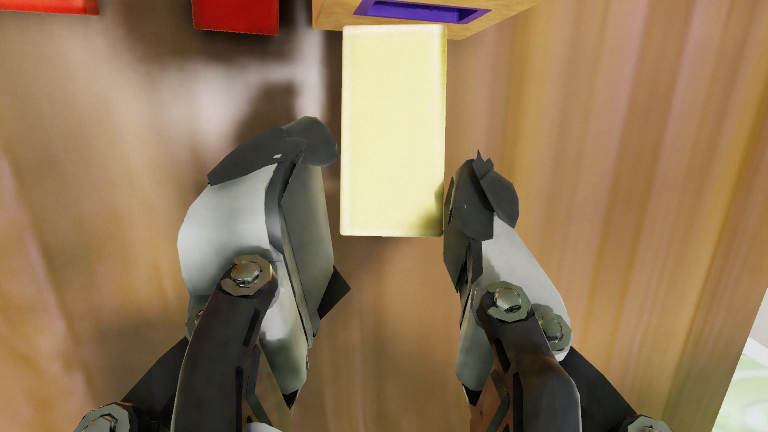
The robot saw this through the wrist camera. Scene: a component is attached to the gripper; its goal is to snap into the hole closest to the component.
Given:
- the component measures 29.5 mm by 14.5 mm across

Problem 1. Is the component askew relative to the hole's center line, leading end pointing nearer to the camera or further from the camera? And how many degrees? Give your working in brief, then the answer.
If it were straight, the component would be seen about 78° from end-on
It's seen about 69° from end-on
Its tail end leans 78 - 69 = 9° nearer to the camera, so its leading end points further from the camera
=> 9° further
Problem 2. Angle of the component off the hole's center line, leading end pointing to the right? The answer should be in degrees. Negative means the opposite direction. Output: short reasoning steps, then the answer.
Leading end at [395, 33]
50 mm back along its center line: [392, 202]
If it were straight, that would be at [391, 200]
The difference has a component of 1.7 px to the right
At about 3.24 px/mm, that's 1.7 / 3.24 = 0.5 mm
Its tail end leans asin(0.5 / 50) = 1° that way, so its leading end points to the left
=> -1
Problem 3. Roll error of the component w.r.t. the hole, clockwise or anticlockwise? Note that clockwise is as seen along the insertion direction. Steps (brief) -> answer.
Across its leading end, its midline runs from [346, 33] to [446, 32]
Matched to the hole, that would run from [346, 27] to [442, 38]
So it's rolled about 19° anticlockwise
=> anticlockwise
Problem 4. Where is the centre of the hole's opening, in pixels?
[420, 12]
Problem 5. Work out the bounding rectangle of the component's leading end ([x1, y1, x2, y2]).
[342, 22, 447, 42]
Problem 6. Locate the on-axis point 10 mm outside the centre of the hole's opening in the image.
[419, 48]
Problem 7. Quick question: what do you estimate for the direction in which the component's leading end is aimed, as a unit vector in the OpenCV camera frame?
[0.02, -1.00, -0.03]
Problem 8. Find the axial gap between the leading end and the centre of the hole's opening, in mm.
5.9
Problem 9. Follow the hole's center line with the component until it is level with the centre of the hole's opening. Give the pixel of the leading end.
[396, 12]
